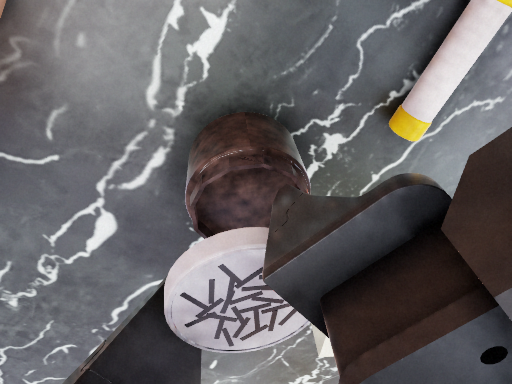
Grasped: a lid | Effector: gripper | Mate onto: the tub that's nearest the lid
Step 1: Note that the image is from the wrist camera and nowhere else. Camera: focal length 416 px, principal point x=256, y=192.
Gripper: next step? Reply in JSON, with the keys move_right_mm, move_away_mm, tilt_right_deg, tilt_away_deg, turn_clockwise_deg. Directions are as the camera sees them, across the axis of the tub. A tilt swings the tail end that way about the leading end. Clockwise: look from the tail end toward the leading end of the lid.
{"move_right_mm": 4.9, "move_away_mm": -4.1, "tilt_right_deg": -4, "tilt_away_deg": 2, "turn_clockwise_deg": 0}
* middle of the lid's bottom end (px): x=244, y=284
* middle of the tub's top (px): x=250, y=213
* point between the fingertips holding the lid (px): x=236, y=234
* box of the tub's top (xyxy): [190, 164, 309, 253]
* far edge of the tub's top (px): x=255, y=253
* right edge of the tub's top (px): x=310, y=205
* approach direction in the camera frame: [-0.10, -0.63, 0.77]
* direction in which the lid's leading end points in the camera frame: [-0.16, -0.60, 0.78]
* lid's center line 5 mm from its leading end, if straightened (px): x=245, y=298
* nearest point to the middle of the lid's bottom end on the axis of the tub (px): x=259, y=274
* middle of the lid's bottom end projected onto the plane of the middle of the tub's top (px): x=238, y=223
